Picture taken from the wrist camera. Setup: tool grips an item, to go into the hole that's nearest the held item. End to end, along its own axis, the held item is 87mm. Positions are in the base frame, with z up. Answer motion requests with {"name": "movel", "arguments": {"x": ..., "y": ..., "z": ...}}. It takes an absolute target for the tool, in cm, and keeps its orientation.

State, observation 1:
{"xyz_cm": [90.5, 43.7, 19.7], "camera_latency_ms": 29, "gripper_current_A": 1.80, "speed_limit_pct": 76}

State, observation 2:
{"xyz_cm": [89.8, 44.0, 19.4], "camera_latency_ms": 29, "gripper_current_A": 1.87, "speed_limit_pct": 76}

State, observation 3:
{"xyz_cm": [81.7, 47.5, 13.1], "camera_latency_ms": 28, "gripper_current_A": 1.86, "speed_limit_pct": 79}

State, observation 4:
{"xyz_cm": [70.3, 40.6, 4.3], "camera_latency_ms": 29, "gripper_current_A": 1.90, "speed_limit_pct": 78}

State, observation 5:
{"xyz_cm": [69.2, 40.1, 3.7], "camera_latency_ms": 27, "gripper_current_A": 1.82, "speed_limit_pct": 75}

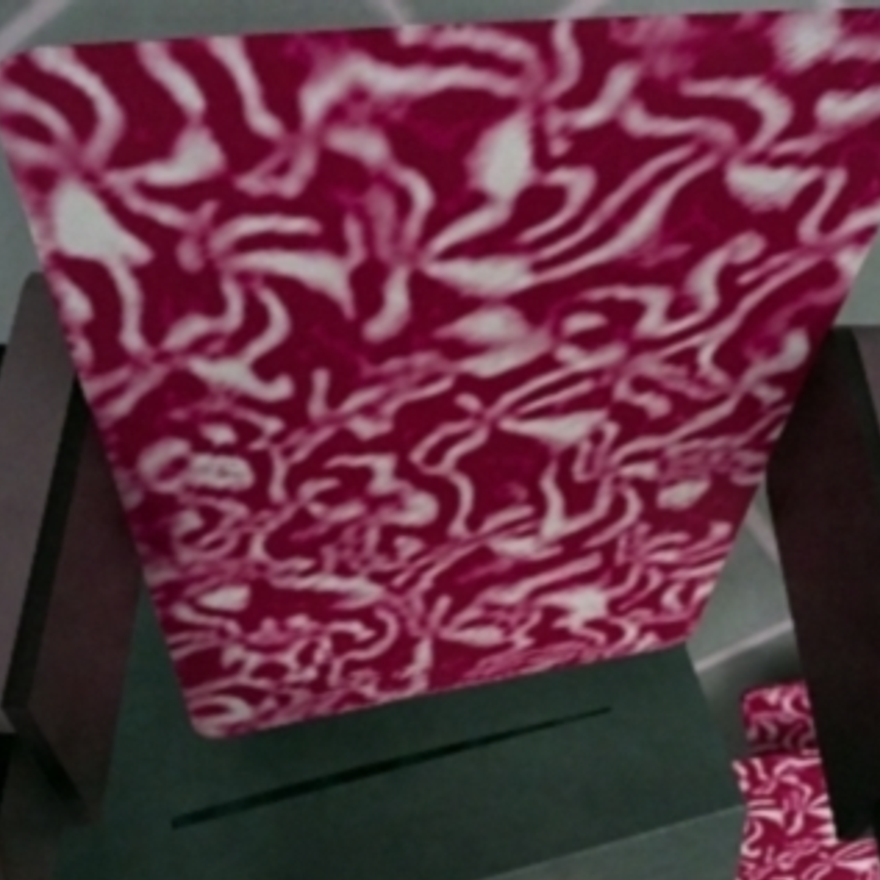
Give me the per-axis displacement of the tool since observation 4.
[-1.1, -0.5, -0.6]

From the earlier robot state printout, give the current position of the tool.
[69.2, 40.1, 3.7]
